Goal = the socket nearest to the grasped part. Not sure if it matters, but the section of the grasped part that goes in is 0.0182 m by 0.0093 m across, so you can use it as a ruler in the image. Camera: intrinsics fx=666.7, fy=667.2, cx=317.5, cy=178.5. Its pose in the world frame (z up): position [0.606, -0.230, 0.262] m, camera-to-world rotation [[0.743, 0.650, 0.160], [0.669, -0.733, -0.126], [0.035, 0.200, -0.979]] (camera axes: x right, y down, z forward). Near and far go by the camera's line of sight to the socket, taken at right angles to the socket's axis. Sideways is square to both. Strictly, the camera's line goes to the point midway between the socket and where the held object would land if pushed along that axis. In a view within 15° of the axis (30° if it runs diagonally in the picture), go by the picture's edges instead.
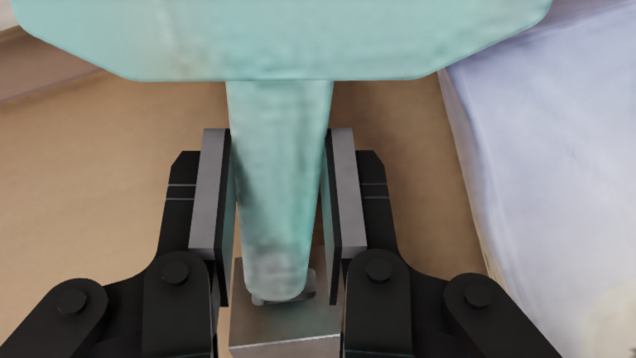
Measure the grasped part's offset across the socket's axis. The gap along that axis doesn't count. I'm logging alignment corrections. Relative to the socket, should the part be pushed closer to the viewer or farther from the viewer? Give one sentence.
It should be pushed farther from the viewer.
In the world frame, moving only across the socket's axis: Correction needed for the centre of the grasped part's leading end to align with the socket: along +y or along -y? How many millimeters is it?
+y, 2.9 mm
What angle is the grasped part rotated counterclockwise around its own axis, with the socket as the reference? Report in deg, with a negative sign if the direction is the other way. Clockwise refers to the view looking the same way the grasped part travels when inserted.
1
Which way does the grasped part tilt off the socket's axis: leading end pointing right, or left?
left
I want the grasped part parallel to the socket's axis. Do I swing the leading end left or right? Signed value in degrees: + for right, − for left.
15
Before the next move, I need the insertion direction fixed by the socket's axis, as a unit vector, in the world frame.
[0.68, -0.45, -0.57]
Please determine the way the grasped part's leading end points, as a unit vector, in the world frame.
[0.54, -0.65, -0.53]
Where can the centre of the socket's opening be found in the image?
[283, 286]
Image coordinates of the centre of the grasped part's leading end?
[275, 291]
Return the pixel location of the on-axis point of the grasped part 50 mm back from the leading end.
[277, 168]
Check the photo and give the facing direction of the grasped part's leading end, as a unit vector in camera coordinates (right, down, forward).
[-0.05, 0.72, 0.69]
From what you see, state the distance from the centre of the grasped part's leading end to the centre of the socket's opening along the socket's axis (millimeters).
3.4 mm
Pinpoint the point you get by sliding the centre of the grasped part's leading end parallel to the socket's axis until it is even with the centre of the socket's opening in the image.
[278, 297]
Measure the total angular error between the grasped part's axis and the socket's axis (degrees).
15°
